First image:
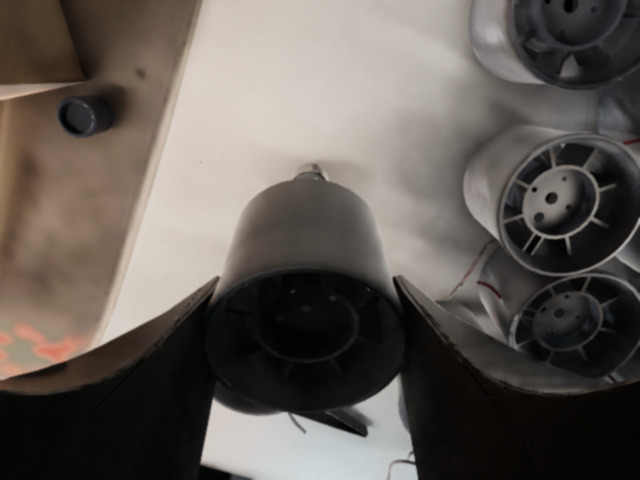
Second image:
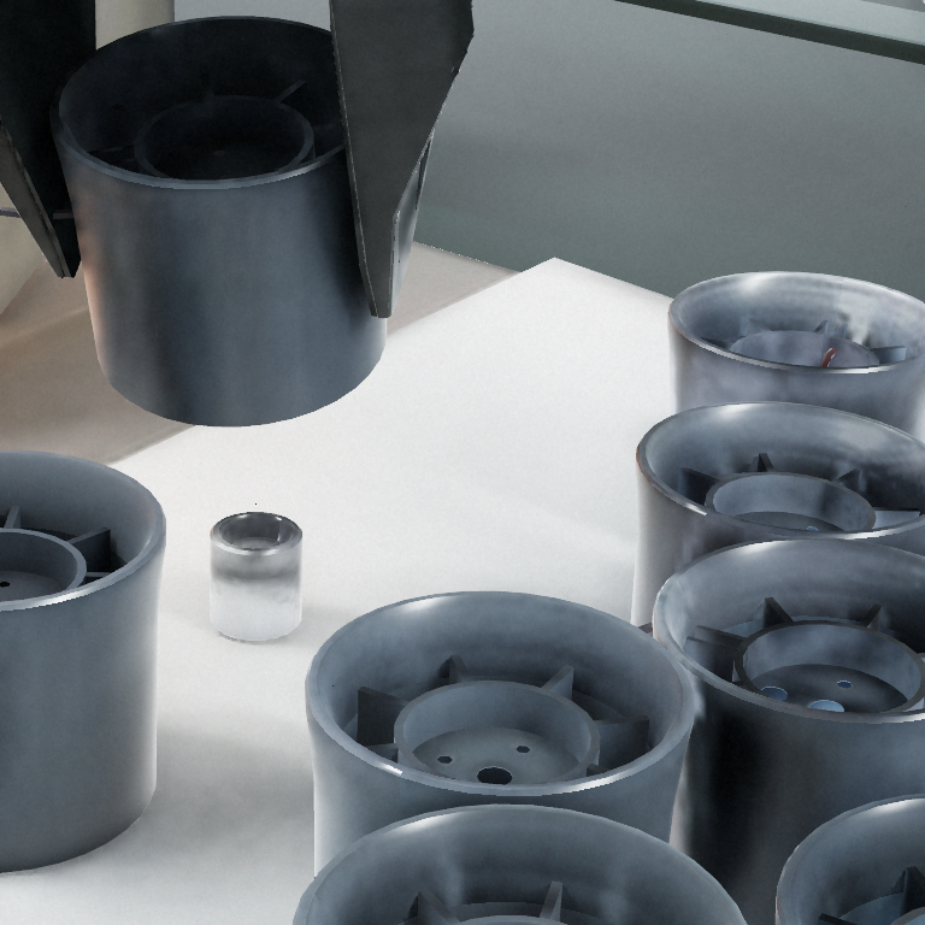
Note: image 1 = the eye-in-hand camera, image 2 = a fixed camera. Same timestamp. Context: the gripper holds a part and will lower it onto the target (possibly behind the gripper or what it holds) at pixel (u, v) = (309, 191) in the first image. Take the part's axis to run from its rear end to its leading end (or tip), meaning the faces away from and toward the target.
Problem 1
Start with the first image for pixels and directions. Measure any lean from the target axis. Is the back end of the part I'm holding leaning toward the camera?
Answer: No.
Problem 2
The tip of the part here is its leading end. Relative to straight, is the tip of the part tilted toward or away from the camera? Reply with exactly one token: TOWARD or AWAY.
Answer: TOWARD
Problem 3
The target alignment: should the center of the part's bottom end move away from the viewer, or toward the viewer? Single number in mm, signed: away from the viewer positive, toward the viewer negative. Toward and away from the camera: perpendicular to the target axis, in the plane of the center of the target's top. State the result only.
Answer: -8.0
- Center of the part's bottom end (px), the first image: (307, 243)
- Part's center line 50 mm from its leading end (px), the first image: (305, 349)
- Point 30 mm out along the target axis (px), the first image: (308, 211)
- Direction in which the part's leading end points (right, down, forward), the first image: [-0.01, -0.57, 0.82]
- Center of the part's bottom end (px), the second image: (242, 339)
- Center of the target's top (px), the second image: (256, 531)
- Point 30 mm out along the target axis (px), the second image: (257, 387)
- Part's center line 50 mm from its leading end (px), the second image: (219, 96)
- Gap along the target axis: 42.9 mm
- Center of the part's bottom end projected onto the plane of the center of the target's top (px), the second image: (241, 549)
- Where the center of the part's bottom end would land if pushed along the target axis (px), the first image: (309, 208)
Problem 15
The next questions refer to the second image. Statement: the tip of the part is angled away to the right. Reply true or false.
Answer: true
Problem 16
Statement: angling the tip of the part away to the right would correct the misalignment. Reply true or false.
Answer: false
